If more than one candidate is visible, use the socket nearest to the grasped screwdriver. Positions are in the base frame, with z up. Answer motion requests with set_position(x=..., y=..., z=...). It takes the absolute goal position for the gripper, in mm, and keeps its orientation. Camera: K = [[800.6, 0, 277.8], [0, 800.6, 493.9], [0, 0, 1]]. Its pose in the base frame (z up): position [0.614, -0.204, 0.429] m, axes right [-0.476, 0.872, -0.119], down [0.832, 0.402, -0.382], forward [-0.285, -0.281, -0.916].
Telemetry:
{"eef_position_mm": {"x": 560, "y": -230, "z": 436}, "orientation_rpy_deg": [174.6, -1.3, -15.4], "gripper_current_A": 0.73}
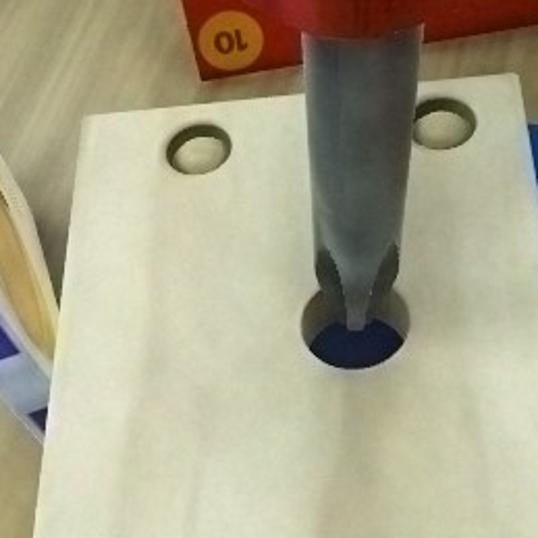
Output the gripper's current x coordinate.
560
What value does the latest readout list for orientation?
[174.6, -1.3, -15.4]
